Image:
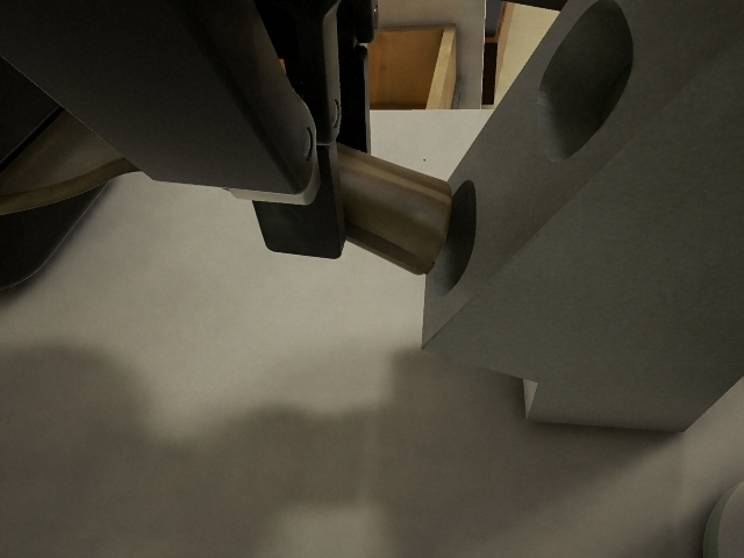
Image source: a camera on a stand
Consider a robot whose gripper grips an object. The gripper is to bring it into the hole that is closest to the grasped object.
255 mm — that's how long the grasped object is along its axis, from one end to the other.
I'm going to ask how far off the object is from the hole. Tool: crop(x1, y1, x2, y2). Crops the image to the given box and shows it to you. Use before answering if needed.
crop(260, 110, 500, 350)
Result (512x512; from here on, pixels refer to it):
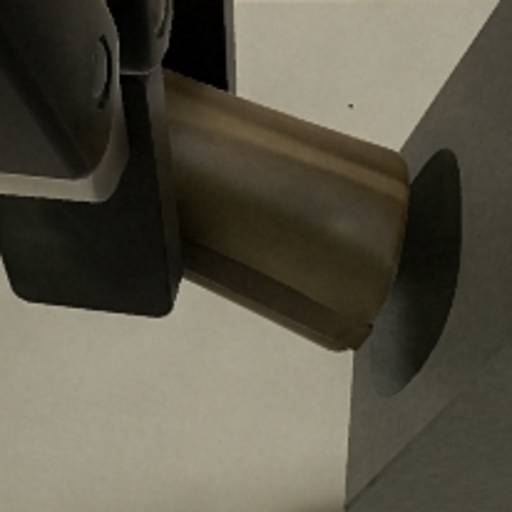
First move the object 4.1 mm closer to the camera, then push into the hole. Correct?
No. Tilt the object's rear end 4 deg down in the image and 2 deg closer to the camera, pivoting on its leading end. Then make that move, and slide it straight in.
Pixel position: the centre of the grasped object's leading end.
(378,256)
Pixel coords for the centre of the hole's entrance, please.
(413,271)
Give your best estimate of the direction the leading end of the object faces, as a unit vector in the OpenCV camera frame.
[0.92, 0.35, 0.18]
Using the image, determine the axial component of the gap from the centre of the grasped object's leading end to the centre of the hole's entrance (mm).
4.3 mm
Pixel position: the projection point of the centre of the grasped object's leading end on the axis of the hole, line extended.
(385,261)
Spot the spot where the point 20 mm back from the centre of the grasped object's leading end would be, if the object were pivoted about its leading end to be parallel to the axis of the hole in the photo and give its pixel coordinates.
(248,211)
